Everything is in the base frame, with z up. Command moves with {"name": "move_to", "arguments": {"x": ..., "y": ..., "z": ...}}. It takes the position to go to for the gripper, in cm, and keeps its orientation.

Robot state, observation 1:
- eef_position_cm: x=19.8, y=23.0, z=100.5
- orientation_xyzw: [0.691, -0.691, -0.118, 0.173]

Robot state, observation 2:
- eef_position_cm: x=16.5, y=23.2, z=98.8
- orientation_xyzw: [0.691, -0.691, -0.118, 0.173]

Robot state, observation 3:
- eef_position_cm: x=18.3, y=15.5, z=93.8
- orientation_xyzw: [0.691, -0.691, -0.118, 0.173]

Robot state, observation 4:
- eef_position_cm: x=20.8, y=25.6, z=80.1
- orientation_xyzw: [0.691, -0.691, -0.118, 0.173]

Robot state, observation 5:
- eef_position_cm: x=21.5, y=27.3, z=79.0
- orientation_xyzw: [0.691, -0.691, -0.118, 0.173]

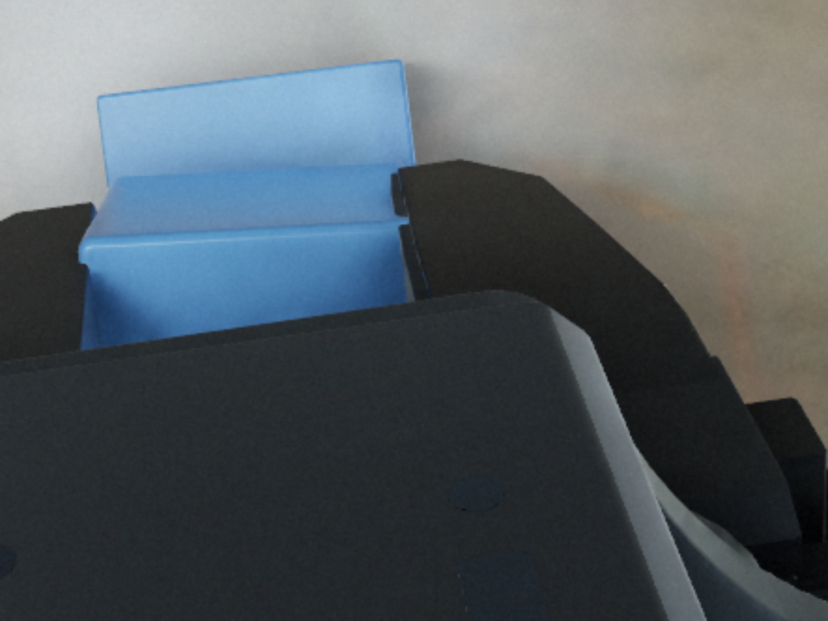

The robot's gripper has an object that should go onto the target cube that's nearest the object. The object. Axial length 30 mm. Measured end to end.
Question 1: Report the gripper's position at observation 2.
x=16.5, y=23.2, z=98.8
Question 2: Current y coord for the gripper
27.3 cm
